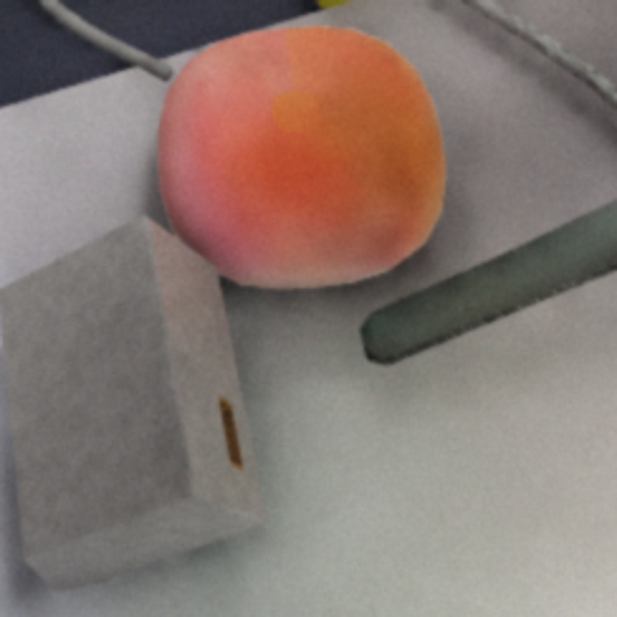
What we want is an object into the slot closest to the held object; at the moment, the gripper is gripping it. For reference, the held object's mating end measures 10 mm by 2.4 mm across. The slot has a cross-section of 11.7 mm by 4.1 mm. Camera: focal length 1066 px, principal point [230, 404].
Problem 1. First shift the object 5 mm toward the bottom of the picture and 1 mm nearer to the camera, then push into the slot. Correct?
No. Roll the object 7° anticlockwise, as seen from its back end. Then make that move, and guide it straight in.

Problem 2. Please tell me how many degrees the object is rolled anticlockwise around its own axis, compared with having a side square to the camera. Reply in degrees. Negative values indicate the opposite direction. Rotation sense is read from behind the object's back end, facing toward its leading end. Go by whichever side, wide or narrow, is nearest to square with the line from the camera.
-35
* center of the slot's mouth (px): [230, 432]
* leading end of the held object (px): [365, 345]
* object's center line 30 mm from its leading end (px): [540, 267]
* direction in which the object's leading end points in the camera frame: [-0.84, 0.37, 0.39]
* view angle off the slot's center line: 65°
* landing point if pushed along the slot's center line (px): [222, 404]
